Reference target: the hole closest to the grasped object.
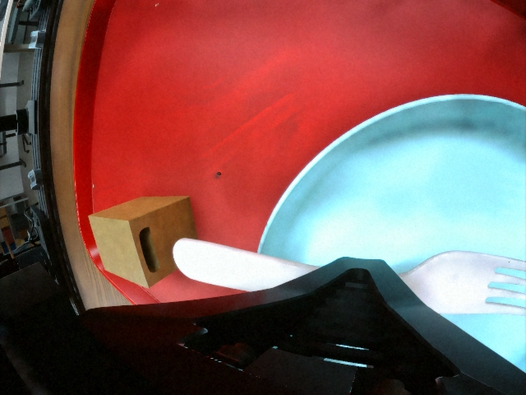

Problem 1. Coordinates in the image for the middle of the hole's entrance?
(149, 251)
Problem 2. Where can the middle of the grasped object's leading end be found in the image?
(175, 256)
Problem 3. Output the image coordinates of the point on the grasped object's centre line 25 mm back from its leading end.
(212, 264)
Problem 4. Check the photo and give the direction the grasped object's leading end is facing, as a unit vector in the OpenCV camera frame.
[-0.88, 0.00, 0.47]
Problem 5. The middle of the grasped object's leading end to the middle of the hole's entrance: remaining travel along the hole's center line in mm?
14.4 mm
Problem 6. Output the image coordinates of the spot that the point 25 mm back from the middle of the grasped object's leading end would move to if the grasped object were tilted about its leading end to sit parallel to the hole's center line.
(213, 264)
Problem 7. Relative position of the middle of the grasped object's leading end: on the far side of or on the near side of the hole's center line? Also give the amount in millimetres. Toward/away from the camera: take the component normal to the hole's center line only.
6.5 mm to the far side
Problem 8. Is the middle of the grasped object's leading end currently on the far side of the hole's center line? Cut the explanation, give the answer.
Yes
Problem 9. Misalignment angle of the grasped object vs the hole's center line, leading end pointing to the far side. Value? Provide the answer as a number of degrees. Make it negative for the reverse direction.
1
